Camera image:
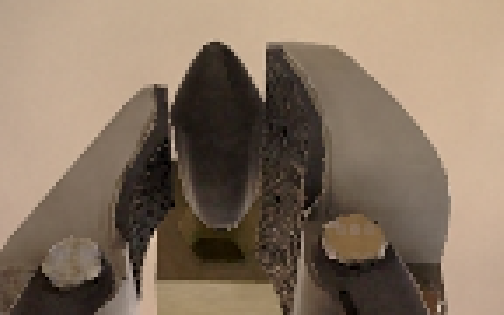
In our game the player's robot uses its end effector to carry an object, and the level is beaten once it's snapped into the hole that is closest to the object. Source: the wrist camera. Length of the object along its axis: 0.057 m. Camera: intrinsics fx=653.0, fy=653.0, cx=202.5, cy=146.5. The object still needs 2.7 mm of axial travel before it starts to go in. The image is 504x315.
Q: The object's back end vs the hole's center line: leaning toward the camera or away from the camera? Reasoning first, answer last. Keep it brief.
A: If it were straight, the object would be seen about 25° from end-on
It's seen about 34° from end-on
Its back end leans 34 - 25 = 9° away from the camera, so its leading end points toward the camera
Final answer: away

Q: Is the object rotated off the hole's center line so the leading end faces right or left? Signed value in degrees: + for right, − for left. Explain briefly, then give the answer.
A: Leading end at (222,222)
50 mm back along its center line: (216,74)
If it were straight, that would be at (238,106)
The difference has a component of 26.4 px left
At about 5.33 px/mm, that's 26.4 / 5.33 = 5.0 mm
Its back end leans asin(5.0 / 50) = 6° that way, so its leading end points right
Final answer: 6

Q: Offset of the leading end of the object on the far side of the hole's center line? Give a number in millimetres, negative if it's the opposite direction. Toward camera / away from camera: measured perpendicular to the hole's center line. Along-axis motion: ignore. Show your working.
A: Leading end at (222,222), hole at (221,225)
Gap along the axis ≈ 2.7 mm
Pushed straight in, it lands at (221,227)
Its miss has a component of 1.9 px toward the camera
Scale that way ≈ 3.6 px/mm
Offset = 1.9 / 3.6 = 0.5 mm
Final answer: -0.5
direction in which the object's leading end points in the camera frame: [0.04, 0.65, 0.76]
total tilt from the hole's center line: 10°
